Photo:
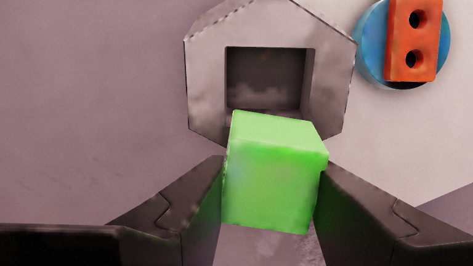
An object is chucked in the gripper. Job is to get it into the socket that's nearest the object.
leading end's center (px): (265, 150)
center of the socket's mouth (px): (267, 89)
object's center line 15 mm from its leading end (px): (268, 170)
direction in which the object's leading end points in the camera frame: [0.02, -0.36, 0.93]
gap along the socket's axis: 0.83 cm
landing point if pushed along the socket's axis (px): (264, 139)
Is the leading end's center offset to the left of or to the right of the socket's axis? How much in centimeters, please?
0.32 cm left
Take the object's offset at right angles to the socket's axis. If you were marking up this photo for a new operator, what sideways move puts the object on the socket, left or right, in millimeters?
Right, 3.2 mm
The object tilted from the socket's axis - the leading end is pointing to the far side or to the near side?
far side
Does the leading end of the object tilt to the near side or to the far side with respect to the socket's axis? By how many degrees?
8 degrees to the far side
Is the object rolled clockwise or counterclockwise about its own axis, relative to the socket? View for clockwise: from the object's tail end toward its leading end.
clockwise
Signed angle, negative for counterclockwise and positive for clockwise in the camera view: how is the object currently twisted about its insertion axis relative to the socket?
8°
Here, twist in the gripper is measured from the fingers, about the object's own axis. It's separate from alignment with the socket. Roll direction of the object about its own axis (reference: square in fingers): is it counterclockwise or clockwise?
clockwise
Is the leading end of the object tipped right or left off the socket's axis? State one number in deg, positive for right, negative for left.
-1
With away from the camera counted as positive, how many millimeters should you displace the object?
-19.4 mm
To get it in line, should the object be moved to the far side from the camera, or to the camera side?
To the camera side, 19.4 mm.
